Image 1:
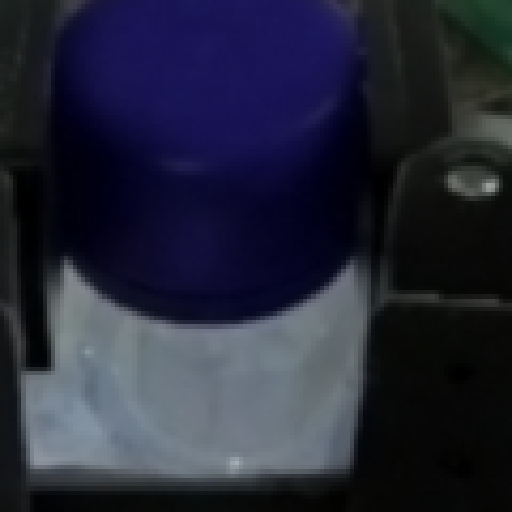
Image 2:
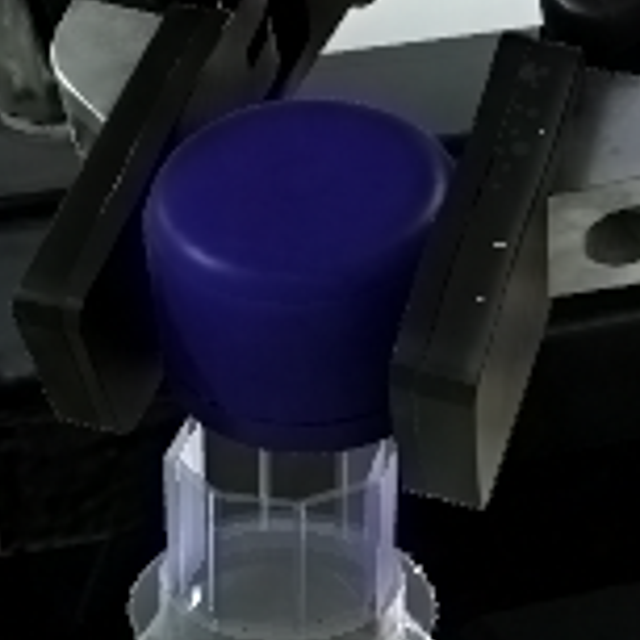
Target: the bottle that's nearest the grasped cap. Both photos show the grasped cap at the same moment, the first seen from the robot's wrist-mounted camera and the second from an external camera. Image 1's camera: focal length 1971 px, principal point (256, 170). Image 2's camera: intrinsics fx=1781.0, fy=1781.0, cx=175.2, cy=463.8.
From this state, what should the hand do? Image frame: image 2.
Tilt the grasped cap's top 3° right and 17° away from the camera, pivoting on its lower end. Move the grasped cap 3 mm left and 3 mm away from the camera. Then slide it straight on.
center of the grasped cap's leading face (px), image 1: (211, 210)
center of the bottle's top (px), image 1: (243, 282)
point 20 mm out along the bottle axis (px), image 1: (254, 188)
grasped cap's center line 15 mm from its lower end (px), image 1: (207, 92)
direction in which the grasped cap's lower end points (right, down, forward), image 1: [0.01, 0.71, 0.70]
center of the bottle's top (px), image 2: (281, 447)
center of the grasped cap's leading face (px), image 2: (311, 347)
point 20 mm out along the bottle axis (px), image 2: (281, 266)
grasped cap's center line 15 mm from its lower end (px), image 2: (305, 226)
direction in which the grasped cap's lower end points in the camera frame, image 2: [0.10, 0.68, 0.72]
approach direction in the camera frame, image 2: [0.03, 0.87, 0.50]
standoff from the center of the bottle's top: 13 mm
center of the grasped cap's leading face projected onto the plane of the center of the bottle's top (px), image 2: (310, 460)
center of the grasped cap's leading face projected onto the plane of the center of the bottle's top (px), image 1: (206, 268)
